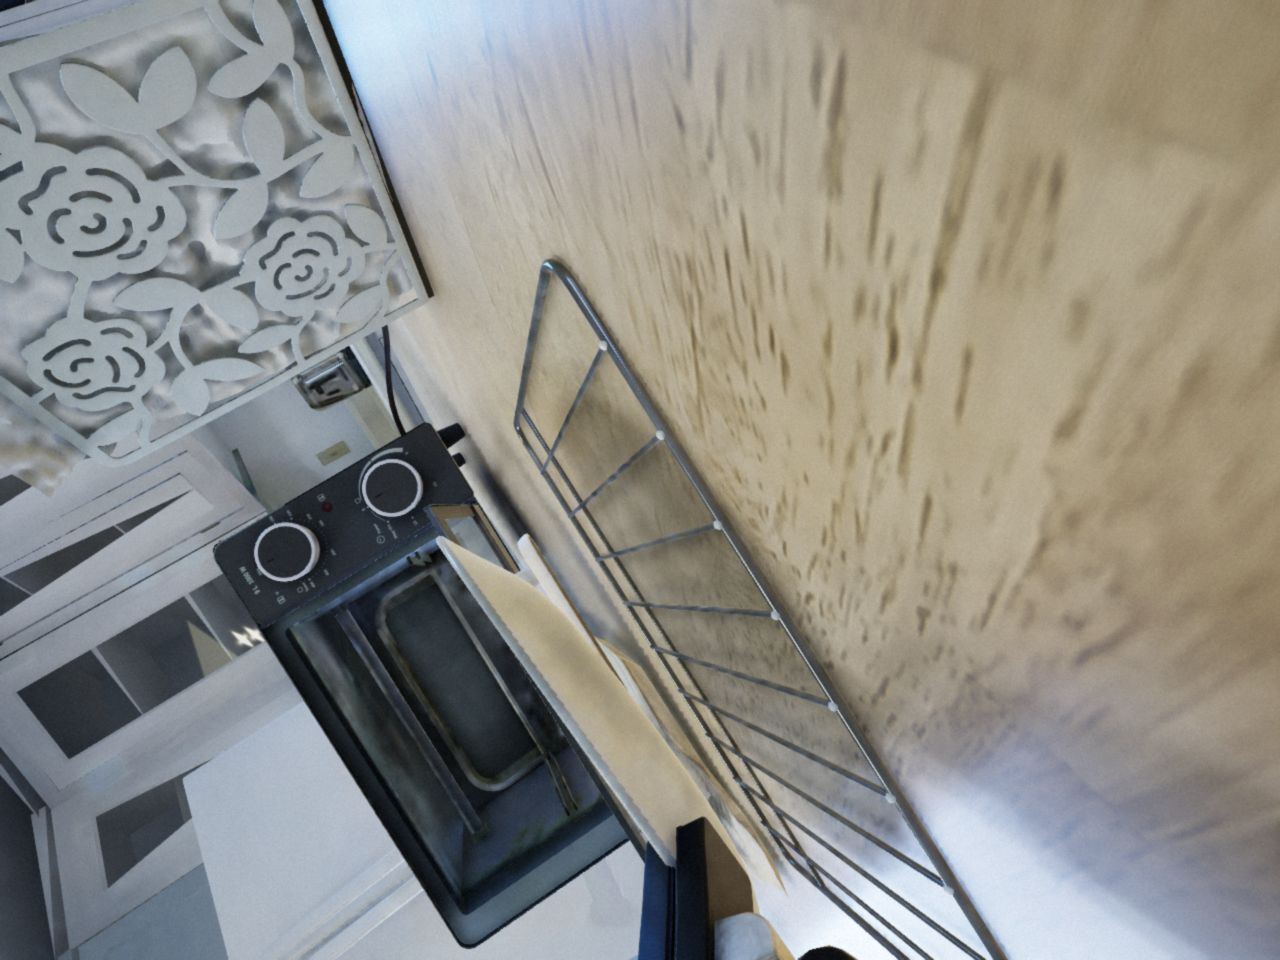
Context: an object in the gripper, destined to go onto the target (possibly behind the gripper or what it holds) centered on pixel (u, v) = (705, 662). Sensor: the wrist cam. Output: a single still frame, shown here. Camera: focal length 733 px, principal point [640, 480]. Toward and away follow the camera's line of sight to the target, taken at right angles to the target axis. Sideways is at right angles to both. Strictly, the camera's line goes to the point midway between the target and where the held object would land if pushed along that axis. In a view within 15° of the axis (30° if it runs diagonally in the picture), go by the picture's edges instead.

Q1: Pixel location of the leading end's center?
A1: [636, 720]

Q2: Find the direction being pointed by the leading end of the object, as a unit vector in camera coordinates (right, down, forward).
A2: [0.78, -0.57, 0.26]

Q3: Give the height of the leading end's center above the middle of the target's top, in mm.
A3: 31.5 mm

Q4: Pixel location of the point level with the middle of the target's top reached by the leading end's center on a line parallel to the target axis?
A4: [713, 664]

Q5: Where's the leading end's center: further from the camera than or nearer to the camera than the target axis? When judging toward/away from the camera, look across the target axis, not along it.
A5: nearer

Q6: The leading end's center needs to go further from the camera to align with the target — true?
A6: yes

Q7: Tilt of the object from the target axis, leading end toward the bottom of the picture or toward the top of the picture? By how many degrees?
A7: up, 3°

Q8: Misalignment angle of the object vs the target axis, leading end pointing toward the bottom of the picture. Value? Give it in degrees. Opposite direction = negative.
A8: -3

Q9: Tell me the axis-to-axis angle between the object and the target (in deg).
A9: 4°
